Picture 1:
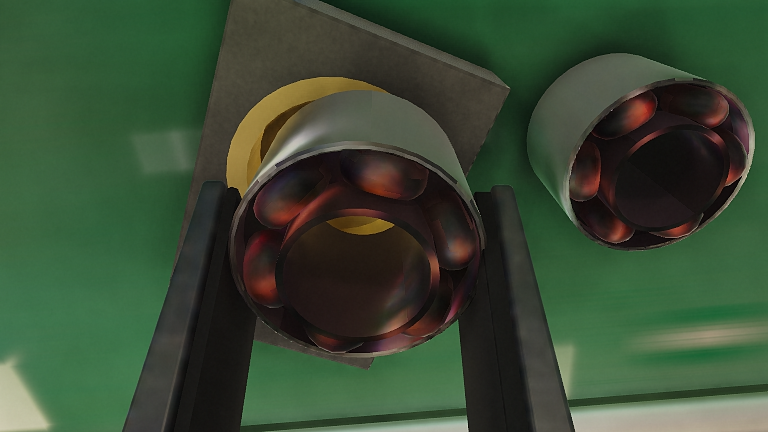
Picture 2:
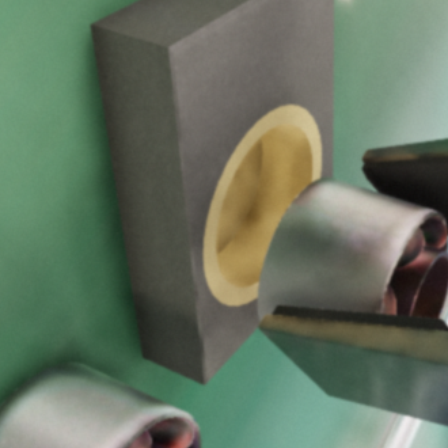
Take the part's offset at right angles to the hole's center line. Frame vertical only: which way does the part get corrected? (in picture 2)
Toward the top
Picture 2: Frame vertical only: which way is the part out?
Toward the bottom
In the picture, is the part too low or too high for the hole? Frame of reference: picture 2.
It's too low in the picture.
